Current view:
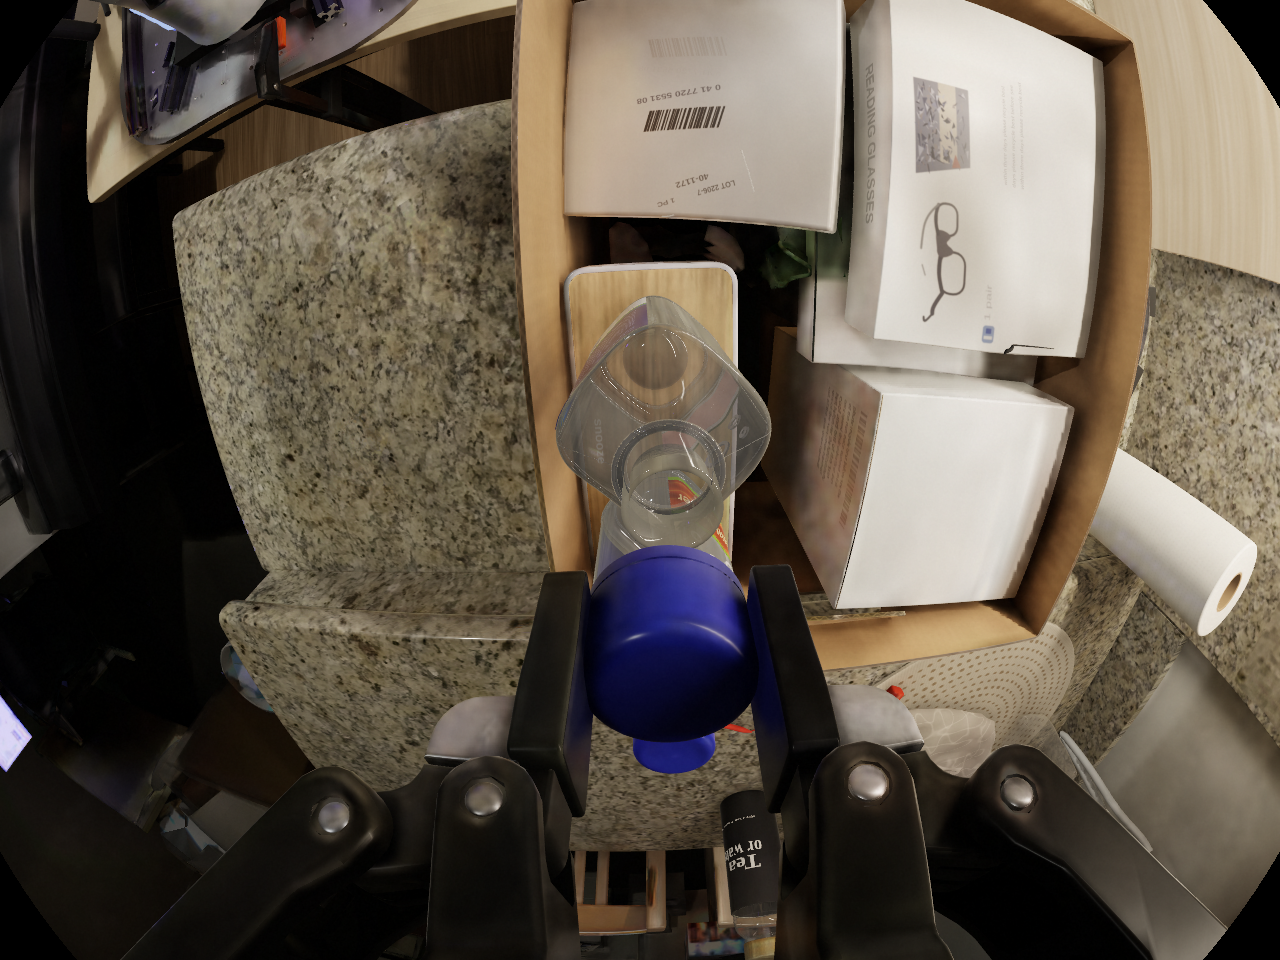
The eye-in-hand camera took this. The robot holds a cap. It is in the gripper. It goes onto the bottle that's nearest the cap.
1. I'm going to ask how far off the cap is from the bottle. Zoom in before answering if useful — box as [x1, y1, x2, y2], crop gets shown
[470, 360, 860, 750]
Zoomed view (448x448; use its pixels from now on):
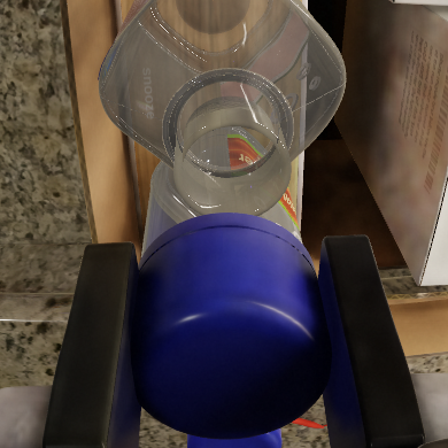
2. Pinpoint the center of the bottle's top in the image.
(232, 172)
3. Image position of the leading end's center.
(225, 288)
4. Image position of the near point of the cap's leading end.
(218, 211)
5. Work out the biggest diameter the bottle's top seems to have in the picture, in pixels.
119
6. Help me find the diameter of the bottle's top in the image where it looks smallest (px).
102
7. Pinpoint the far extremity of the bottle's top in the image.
(236, 222)
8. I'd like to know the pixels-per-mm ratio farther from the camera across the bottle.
4.1
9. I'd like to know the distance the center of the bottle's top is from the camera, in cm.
12.5 cm
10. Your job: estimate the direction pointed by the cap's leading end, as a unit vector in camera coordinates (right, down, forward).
[0.02, -0.41, 0.91]
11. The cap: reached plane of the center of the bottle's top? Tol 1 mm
No
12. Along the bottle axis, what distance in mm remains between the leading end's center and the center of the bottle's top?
33 mm
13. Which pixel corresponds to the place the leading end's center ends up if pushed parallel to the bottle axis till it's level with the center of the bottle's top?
(219, 188)
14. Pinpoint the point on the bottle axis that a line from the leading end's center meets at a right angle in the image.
(243, 270)
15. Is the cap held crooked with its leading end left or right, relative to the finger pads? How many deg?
0 deg
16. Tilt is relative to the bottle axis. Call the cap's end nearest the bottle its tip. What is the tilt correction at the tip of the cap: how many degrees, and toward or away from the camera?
2° toward the camera
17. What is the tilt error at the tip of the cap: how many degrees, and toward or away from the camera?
2° away from the camera
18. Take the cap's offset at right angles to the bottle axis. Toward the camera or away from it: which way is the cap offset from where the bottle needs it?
Away
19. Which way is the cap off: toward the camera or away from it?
Away from the camera, 4 mm.
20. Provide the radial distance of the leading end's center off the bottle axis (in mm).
5
